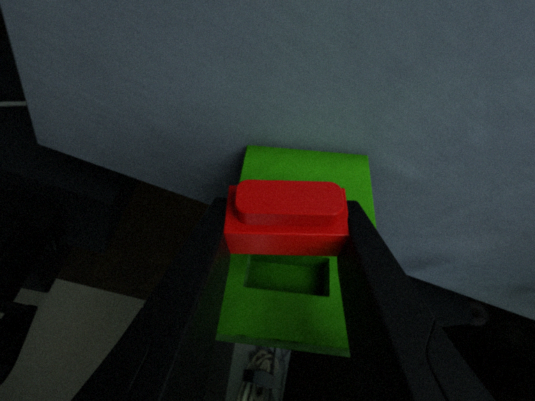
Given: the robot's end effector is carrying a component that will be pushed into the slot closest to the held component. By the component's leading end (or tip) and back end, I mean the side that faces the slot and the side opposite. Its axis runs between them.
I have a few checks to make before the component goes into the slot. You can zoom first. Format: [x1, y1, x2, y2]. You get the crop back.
[190, 120, 400, 330]
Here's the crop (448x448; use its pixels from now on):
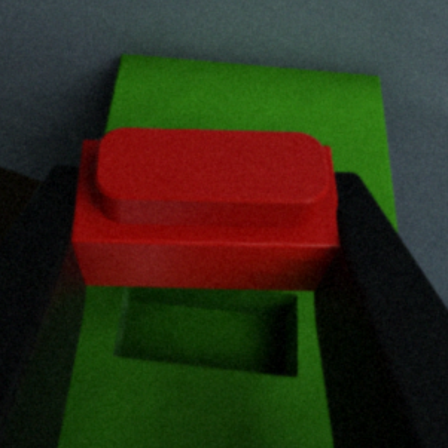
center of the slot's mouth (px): (207, 324)
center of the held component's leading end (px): (198, 241)
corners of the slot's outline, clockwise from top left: (125, 275), (297, 294), (298, 377), (112, 356)
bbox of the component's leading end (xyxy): [82, 194, 315, 292]
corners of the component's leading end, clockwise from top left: (92, 194), (306, 199), (315, 292), (82, 286)
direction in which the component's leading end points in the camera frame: [0.00, 0.51, 0.86]
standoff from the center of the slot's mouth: 33.6 mm
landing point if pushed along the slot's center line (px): (189, 321)
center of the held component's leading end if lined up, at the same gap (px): (223, 245)
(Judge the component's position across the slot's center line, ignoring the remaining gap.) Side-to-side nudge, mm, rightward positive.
3.6 mm
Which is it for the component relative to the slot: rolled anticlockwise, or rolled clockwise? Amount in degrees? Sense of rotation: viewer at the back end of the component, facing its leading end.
5 degrees anticlockwise
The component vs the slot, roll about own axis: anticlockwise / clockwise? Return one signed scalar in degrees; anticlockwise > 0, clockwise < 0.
5
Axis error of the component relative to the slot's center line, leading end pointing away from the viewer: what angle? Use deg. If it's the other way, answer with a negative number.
3
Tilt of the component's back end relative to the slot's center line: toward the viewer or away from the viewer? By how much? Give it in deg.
3 degrees toward
